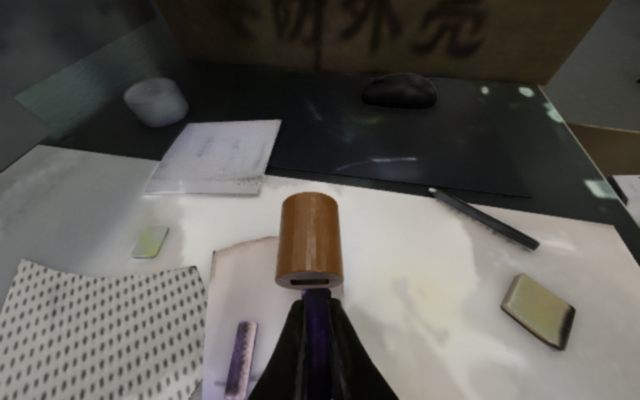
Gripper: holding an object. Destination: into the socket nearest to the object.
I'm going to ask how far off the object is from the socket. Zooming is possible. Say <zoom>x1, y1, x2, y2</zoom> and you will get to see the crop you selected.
<zoom>220, 180, 440, 400</zoom>
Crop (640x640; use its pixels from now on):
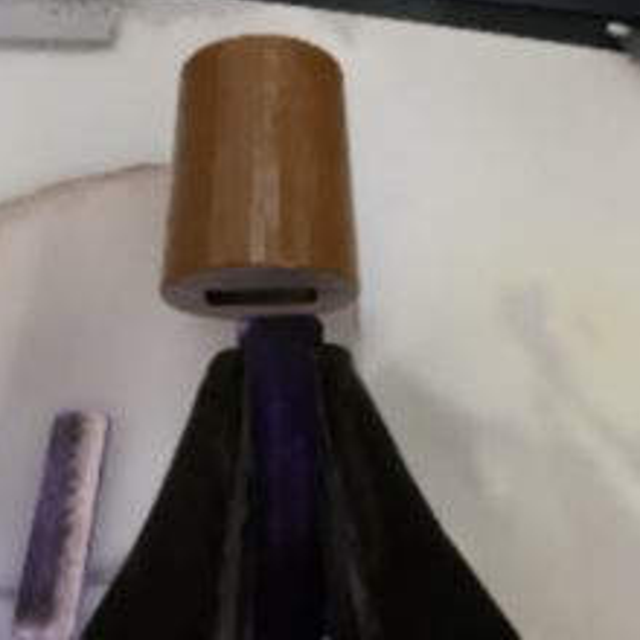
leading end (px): x=279, y=315
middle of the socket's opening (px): x=261, y=297
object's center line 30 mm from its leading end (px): x=287, y=555
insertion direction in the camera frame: [-0.02, -0.82, 0.58]
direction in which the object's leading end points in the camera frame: [-0.04, -0.94, 0.34]
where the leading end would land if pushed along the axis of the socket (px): x=279, y=290
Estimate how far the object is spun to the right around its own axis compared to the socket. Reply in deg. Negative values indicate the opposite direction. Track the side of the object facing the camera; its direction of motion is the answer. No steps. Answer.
7
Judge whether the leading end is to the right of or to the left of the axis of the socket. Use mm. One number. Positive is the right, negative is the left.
3
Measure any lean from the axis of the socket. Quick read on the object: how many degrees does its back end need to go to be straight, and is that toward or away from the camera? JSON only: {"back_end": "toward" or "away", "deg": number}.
{"back_end": "toward", "deg": 16}
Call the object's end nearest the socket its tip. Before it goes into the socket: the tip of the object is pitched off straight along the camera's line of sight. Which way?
Toward the lens
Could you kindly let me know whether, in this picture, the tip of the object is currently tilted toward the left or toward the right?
The tip is tilted toward the left.
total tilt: 16°
